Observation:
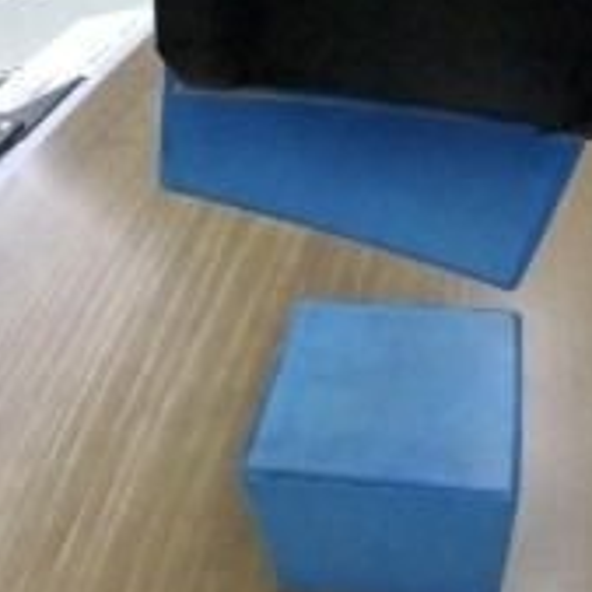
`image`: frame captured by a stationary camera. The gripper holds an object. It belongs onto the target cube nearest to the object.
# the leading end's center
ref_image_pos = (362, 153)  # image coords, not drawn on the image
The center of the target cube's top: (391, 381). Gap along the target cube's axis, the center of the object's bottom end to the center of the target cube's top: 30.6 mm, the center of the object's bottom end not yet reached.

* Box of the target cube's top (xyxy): [232, 295, 524, 500]
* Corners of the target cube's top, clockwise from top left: (292, 295), (524, 304), (521, 500), (232, 475)
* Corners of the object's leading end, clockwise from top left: (254, 63), (513, 136), (517, 299), (147, 192)
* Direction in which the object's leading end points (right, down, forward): [-0.15, 0.59, 0.79]
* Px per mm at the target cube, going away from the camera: 6.2
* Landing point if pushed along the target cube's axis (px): (389, 391)
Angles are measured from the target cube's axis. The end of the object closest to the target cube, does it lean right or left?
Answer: It leans left.
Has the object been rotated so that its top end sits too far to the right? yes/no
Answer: yes
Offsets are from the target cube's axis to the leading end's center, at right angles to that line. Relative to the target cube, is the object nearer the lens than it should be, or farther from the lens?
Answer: Nearer
